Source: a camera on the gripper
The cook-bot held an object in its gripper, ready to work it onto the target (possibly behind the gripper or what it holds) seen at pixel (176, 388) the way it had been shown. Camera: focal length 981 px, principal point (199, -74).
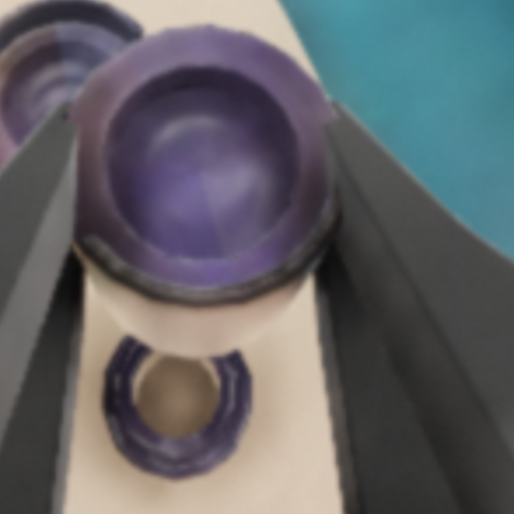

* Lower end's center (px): (196, 241)
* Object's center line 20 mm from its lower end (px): (198, 209)
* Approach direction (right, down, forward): [-0.01, 0.57, 0.82]
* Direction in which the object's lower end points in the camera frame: [-0.01, 0.48, 0.88]
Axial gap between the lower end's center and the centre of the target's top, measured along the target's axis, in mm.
Can't tell exactly when looking along the axis: roughly 22 to 40 mm. A side view would settle it.
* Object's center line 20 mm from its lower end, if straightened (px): (197, 192)
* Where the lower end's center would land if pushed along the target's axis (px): (195, 302)
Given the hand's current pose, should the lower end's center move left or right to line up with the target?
Left
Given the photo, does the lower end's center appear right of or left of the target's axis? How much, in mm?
Right, 3 mm
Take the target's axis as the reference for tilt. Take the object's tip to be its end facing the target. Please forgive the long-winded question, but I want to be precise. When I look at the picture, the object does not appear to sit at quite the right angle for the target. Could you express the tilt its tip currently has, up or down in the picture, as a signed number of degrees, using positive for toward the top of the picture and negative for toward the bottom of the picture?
+6°
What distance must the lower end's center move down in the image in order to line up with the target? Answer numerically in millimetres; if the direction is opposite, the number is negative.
13
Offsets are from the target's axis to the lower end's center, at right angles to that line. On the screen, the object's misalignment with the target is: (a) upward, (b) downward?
(a) upward
